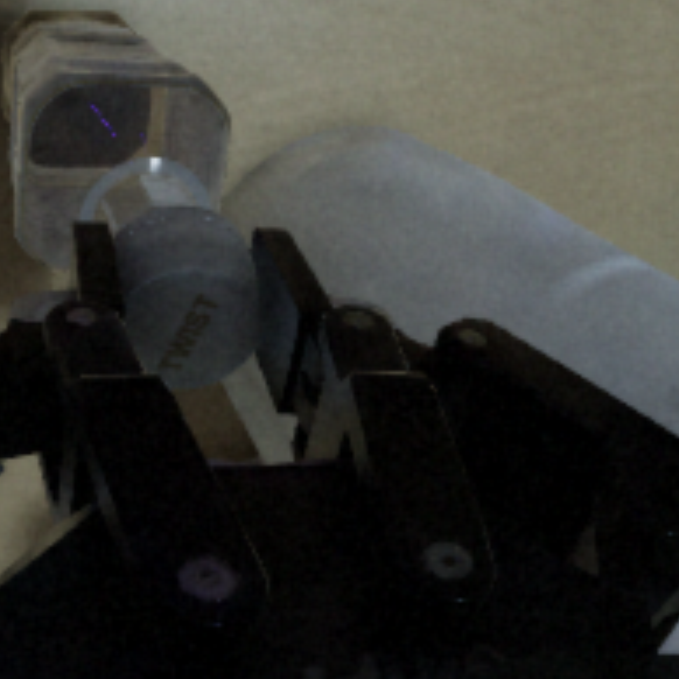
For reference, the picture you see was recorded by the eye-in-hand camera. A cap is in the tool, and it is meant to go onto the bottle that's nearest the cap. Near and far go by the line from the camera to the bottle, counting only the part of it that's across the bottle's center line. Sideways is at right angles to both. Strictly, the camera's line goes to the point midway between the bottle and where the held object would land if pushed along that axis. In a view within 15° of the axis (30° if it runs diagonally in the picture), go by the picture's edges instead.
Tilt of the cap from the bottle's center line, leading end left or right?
Right
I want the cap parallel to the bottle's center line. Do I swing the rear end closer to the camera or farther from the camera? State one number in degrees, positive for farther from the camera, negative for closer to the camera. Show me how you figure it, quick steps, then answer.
Leading end at [175, 271]
20 mm back along its center line: [187, 330]
If it were straight, that would be at [198, 315]
The difference has a component of 9.8 px farther from the camera
At about 4.46 px/mm, that's 9.8 / 4.46 = 2.2 mm
Its rear end leans asin(2.2 / 20) = 6° that way, so its leading end points closer to the camera
So: -6
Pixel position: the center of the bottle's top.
[162, 256]
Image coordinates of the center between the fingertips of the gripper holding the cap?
[175, 267]
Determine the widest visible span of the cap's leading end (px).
152
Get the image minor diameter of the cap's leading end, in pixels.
122
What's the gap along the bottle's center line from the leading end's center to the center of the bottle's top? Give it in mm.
6.4 mm
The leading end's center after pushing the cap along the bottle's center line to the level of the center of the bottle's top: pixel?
[169, 259]
